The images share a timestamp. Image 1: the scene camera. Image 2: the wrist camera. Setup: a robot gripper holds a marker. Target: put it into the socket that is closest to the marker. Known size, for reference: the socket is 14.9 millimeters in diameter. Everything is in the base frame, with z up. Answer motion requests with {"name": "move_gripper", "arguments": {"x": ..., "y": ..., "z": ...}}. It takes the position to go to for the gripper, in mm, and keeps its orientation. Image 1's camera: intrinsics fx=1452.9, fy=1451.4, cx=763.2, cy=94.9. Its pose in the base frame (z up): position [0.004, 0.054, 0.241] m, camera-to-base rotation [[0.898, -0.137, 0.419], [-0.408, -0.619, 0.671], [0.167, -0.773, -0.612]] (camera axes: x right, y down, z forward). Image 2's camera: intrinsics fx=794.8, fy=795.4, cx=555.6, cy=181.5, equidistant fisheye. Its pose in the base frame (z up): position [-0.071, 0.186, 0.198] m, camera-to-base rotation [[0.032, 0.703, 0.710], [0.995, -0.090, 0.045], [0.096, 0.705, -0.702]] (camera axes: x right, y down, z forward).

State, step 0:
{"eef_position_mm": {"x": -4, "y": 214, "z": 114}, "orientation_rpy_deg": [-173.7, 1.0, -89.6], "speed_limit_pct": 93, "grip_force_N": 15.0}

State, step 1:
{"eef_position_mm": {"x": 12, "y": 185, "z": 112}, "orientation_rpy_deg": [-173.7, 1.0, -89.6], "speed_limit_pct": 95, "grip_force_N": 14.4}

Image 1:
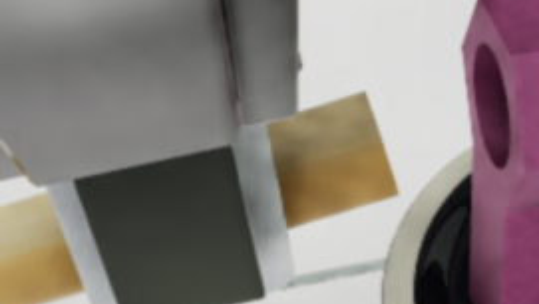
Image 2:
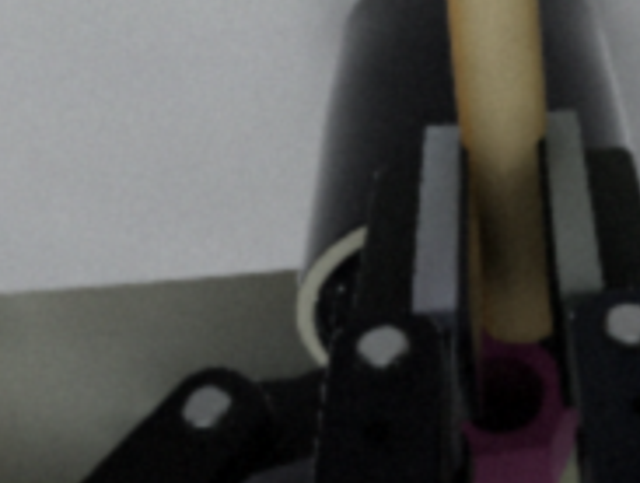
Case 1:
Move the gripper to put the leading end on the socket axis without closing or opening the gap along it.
{"name": "move_gripper", "arguments": {"x": 12, "y": 180, "z": 120}}
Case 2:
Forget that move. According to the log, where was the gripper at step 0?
{"x": -4, "y": 214, "z": 114}
